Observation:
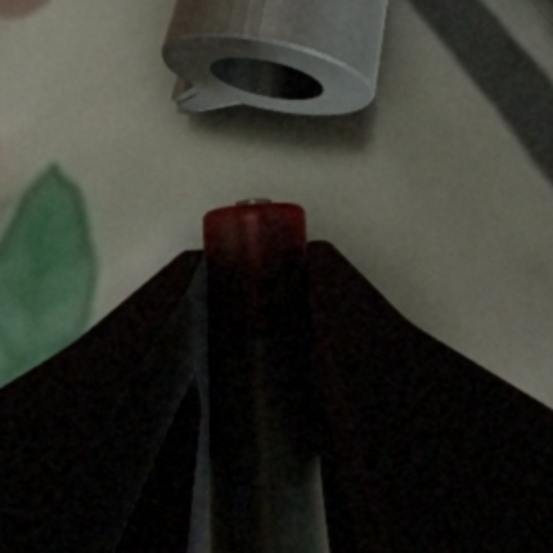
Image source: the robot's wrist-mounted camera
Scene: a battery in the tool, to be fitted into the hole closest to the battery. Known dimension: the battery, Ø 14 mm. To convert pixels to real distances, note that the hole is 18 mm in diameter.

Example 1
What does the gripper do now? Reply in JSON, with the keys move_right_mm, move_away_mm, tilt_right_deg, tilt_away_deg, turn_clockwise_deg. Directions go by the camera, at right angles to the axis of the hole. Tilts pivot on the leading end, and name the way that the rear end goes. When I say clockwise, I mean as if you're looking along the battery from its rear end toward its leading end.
{"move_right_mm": -1.8, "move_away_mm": 4.7, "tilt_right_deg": -15, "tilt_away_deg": -1, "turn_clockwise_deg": 0}
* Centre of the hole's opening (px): (266, 79)
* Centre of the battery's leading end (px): (253, 200)
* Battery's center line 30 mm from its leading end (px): (266, 464)
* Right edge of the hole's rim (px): (323, 92)
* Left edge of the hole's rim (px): (209, 67)
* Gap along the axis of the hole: 18.5 mm
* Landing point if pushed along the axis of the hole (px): (279, 72)
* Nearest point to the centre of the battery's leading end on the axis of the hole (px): (240, 203)
